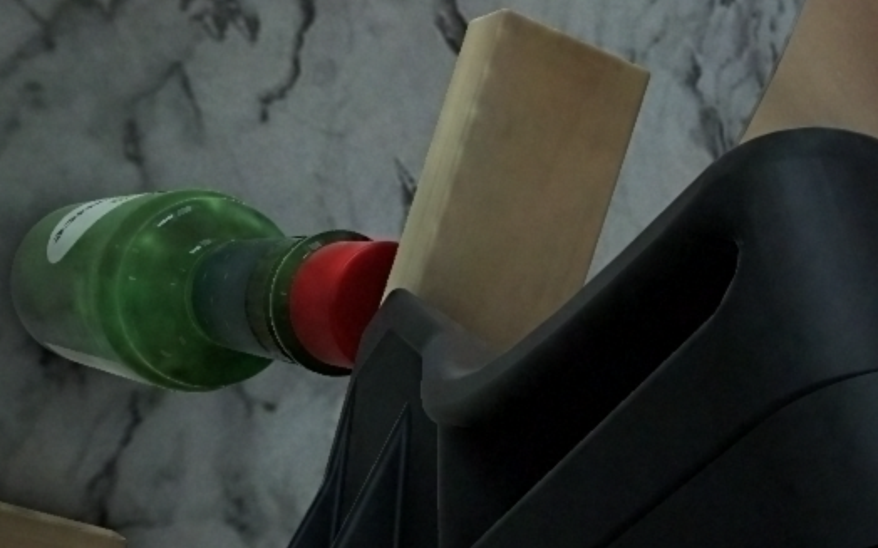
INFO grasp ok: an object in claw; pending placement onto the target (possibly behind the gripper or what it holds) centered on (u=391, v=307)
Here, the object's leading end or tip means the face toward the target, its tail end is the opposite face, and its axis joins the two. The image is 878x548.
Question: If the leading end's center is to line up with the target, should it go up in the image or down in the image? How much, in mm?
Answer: Down, 5.5 mm
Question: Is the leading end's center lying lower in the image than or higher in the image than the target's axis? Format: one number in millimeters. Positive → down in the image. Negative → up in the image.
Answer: -5.5
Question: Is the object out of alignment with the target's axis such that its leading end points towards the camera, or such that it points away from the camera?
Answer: Away
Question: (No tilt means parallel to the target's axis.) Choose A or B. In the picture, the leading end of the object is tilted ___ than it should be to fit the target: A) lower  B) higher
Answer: B
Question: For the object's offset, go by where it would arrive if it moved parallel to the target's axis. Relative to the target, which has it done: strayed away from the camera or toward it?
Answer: away
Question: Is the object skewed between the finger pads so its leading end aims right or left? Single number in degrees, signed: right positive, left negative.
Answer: 0
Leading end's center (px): (468,278)
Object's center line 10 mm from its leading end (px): (490,285)
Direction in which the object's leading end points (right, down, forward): [-0.37, -0.13, 0.92]
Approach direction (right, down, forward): [-0.60, -0.05, 0.80]
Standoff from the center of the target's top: 19.6 mm
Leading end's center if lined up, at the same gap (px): (456,313)
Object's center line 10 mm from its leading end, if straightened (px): (506,279)
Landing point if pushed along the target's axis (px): (402,276)
